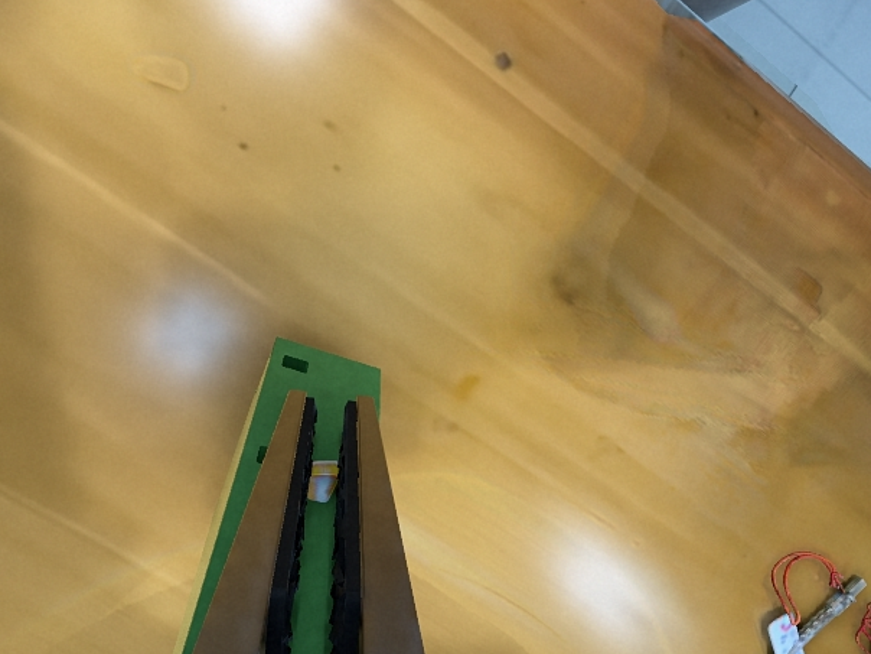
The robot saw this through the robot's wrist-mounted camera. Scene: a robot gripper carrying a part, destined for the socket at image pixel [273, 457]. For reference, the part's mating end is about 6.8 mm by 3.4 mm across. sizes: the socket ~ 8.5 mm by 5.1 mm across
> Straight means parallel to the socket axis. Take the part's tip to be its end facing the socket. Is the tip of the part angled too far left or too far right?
Too far right
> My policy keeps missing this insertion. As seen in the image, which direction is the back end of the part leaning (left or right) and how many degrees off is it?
Left, 7 degrees
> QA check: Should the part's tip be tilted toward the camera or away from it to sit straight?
The tip should be tilted 7° toward the camera.
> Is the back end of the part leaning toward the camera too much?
Yes
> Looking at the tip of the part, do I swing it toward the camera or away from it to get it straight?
Toward
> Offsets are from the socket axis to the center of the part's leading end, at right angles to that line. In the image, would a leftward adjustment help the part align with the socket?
Yes
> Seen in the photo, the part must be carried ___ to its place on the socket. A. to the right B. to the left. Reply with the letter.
B
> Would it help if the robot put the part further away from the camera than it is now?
Yes
